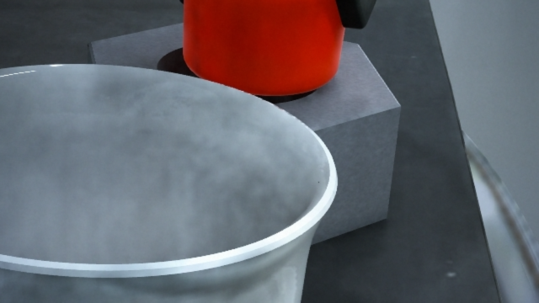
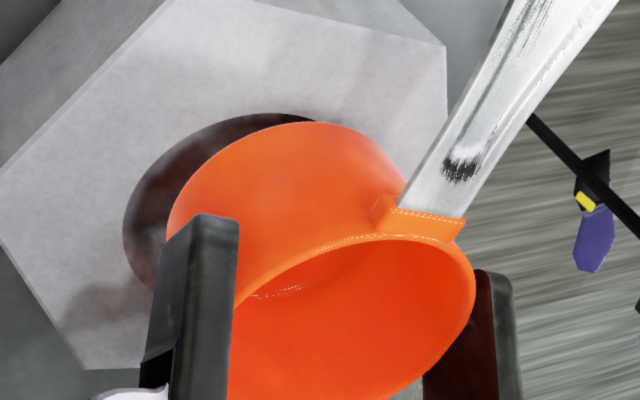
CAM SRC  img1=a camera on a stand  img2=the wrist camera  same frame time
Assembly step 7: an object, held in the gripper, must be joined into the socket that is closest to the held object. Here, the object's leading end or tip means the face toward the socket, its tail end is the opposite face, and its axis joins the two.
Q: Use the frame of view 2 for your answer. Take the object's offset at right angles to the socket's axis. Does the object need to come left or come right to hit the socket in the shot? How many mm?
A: Left, 6.8 mm
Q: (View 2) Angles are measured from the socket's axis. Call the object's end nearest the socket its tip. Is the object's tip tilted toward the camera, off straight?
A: Yes.
